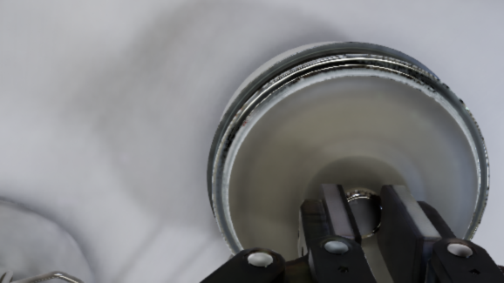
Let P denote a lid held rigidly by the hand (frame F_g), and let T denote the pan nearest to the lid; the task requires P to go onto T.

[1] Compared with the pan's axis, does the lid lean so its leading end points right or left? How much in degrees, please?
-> Right, 7°

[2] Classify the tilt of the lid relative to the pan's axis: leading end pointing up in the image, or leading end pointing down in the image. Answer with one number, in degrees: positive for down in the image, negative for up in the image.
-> 3

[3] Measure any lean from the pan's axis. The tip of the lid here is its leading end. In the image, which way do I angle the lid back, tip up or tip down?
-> Tip up
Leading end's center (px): (349, 190)
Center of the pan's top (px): (339, 173)
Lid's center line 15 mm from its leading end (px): (357, 209)
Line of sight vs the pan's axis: 30°
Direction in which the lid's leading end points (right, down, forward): [0.01, -0.29, 0.96]
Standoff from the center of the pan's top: 14.1 mm
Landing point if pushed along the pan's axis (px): (338, 173)
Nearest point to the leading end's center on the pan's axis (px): (350, 190)
